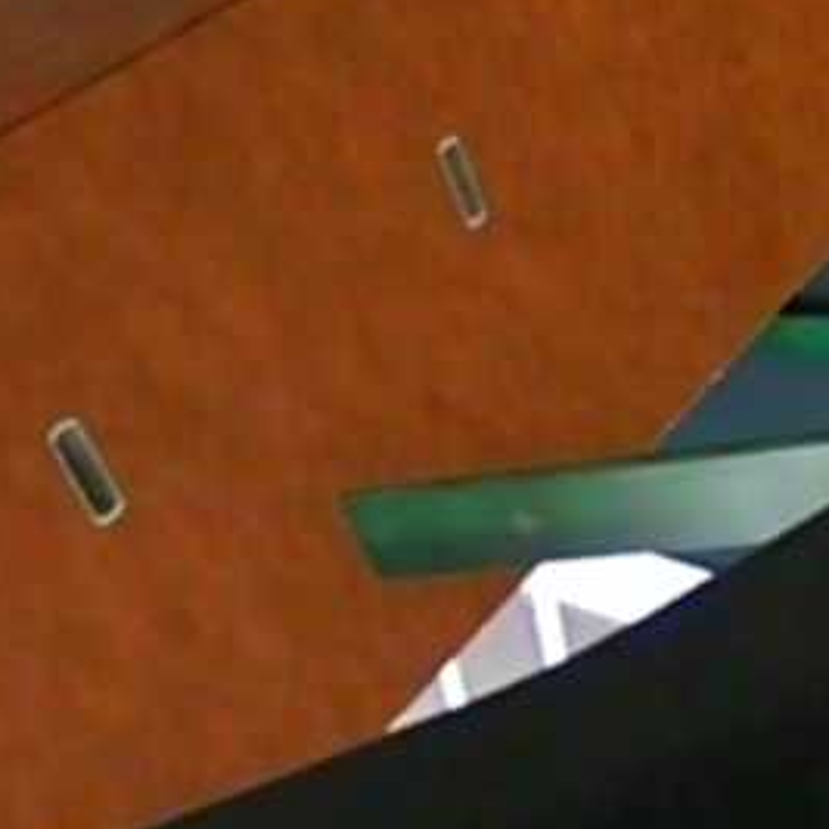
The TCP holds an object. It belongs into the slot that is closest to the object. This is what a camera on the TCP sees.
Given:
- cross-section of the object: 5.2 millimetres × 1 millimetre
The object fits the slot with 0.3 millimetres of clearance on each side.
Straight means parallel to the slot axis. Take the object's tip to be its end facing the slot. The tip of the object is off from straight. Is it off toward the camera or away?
toward
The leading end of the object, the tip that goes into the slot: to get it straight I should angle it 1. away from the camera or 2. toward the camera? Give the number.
1
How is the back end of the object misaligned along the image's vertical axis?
Tilted up
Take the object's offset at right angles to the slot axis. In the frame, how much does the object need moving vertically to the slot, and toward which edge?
0.7 mm, toward the top edge
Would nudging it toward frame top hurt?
No
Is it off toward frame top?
No
